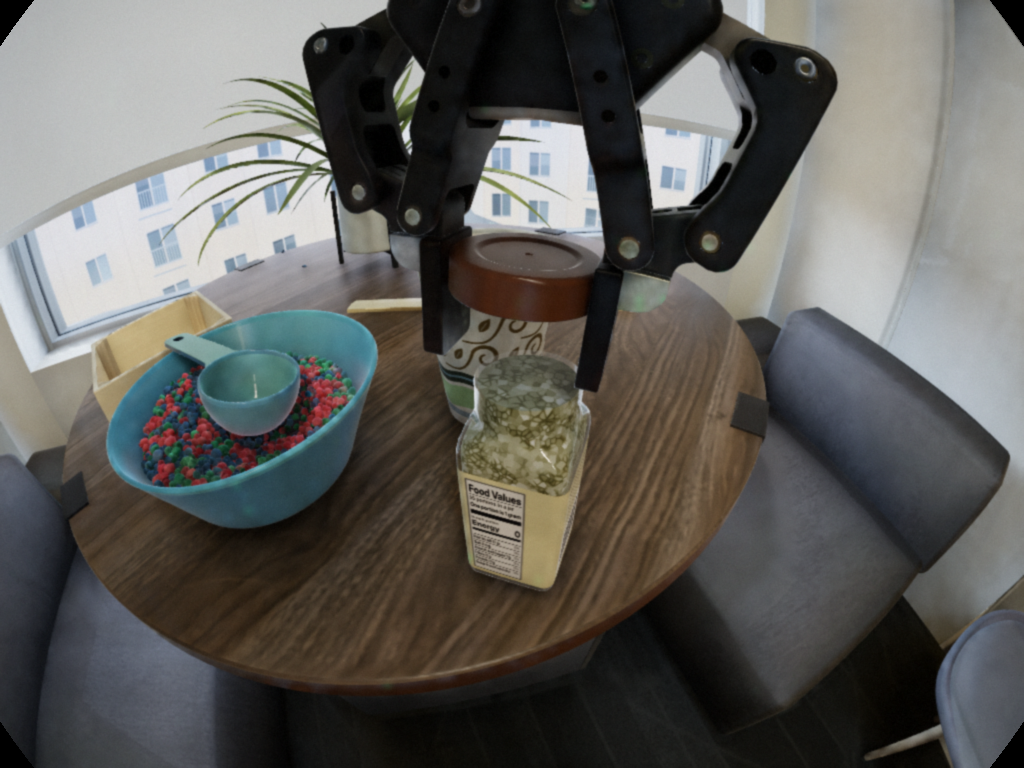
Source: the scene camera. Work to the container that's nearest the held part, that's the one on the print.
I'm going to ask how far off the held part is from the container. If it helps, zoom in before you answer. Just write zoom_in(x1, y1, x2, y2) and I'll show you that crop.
zoom_in(430, 240, 650, 460)
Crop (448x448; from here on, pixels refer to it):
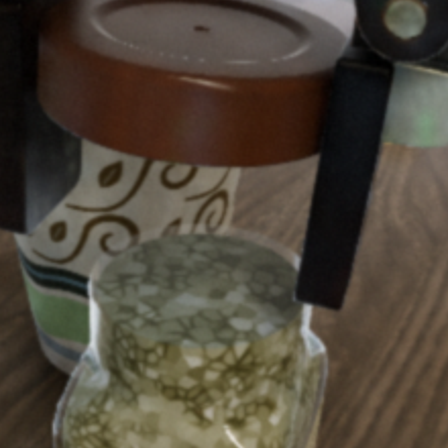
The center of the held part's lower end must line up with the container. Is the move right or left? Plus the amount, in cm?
Right, 0.21 cm
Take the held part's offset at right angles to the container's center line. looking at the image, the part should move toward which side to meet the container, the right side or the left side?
the right side
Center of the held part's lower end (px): [193, 99]
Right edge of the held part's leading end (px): [345, 117]
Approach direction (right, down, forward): [-0.01, 0.82, 0.57]
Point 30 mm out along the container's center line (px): [207, 106]
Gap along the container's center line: 3.11 cm
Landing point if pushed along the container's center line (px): [189, 278]
